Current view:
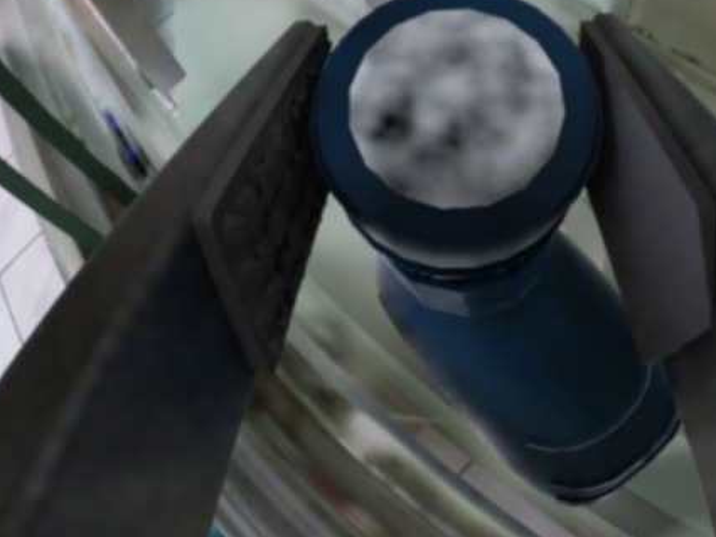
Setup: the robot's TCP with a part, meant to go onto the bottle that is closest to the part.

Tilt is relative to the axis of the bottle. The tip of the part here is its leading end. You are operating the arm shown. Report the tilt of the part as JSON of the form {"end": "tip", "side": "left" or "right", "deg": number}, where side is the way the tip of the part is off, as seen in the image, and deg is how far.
{"end": "tip", "side": "left", "deg": 3}

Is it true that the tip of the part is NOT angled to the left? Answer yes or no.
no

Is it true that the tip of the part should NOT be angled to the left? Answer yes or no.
yes

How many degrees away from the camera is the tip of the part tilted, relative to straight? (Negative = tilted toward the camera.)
14°

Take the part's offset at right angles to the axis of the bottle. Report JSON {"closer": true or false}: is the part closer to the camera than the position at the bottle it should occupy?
{"closer": false}

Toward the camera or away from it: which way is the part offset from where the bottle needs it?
Away

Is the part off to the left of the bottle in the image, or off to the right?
It's off to the right.

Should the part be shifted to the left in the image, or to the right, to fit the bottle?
It should be shifted to the left.

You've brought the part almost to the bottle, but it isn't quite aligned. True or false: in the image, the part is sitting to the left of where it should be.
False
